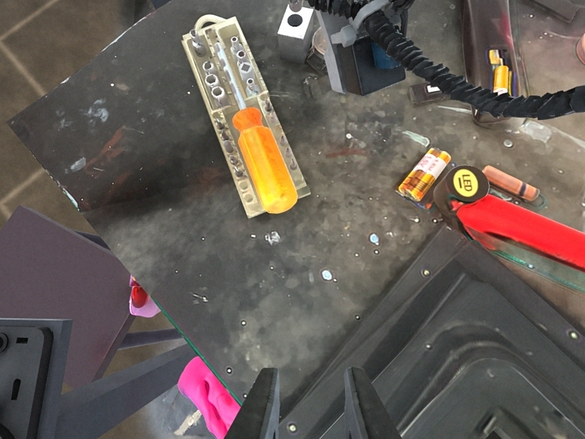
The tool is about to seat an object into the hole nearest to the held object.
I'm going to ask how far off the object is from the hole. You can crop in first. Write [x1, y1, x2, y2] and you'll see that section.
[250, 0, 350, 100]
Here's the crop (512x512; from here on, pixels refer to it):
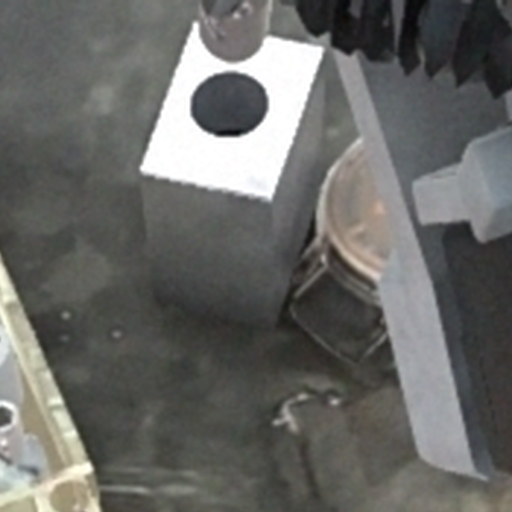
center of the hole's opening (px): [229, 104]
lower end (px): [232, 30]
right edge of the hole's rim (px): [270, 102]
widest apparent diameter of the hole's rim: 82 px
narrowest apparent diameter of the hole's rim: 67 px
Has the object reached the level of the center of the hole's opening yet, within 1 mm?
no
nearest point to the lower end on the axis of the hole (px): [225, 16]
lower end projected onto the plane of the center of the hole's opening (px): [235, 117]
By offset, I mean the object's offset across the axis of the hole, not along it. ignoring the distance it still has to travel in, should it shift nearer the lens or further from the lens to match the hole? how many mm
further from the lens, 2.8 mm
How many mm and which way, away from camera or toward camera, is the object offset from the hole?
2.8 mm toward the camera.
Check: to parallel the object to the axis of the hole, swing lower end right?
yes
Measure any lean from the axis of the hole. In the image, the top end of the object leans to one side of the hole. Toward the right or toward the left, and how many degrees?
Toward the right, 6°
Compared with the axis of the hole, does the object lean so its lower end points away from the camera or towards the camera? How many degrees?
away, 15°
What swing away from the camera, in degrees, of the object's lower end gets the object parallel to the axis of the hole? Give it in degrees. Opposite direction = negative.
-15
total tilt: 16°
